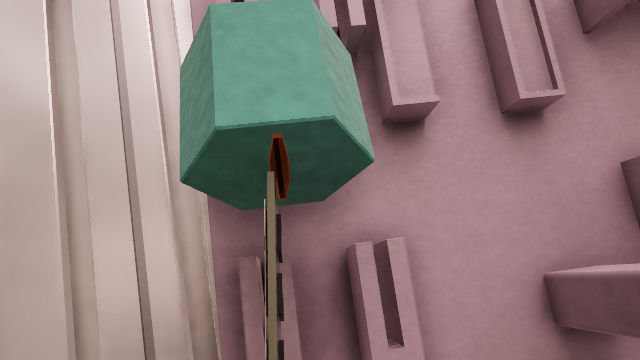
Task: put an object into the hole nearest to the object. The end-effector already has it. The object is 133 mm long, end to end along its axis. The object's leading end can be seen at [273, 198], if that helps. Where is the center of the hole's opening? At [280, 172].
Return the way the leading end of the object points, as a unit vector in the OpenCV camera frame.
[-0.06, -0.91, 0.42]

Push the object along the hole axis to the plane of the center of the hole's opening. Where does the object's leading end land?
[271, 176]

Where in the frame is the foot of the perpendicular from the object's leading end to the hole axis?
[282, 194]

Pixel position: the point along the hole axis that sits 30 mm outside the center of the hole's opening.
[293, 287]

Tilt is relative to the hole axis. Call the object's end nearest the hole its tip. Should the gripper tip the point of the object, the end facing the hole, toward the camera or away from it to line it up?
Away from it

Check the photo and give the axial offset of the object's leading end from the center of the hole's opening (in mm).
7 mm

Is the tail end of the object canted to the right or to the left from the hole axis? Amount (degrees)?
Left, 4.9 degrees

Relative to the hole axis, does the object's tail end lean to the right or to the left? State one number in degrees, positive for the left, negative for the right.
+4.9
